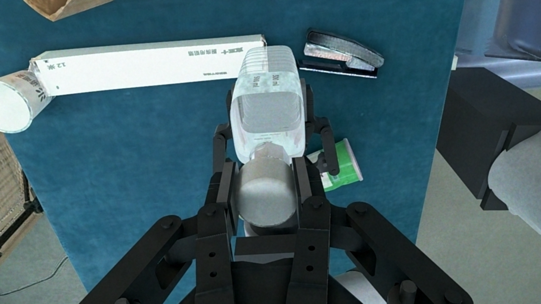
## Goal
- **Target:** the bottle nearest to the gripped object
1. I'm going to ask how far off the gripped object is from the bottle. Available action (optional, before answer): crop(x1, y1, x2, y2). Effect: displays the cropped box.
crop(190, 70, 350, 230)
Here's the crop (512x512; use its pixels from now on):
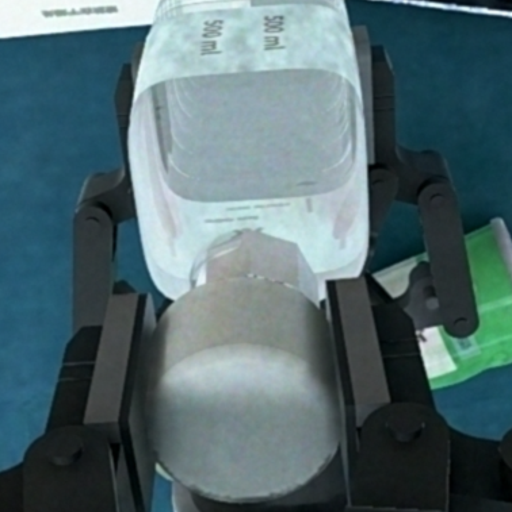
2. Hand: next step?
Move the gripped object 2 mm to the right and 14 mm further from the camera. Then guide it straight on.
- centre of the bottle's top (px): (255, 330)
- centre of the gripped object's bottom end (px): (243, 354)
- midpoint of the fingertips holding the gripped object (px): (242, 350)
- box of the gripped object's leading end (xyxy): [150, 276, 336, 427]
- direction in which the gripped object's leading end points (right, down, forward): [-0.01, -0.52, 0.86]
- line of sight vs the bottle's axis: 34 degrees
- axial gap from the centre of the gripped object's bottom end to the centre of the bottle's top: 29 mm
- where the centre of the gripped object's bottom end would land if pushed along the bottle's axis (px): (245, 269)
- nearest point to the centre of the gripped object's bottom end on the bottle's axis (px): (254, 419)
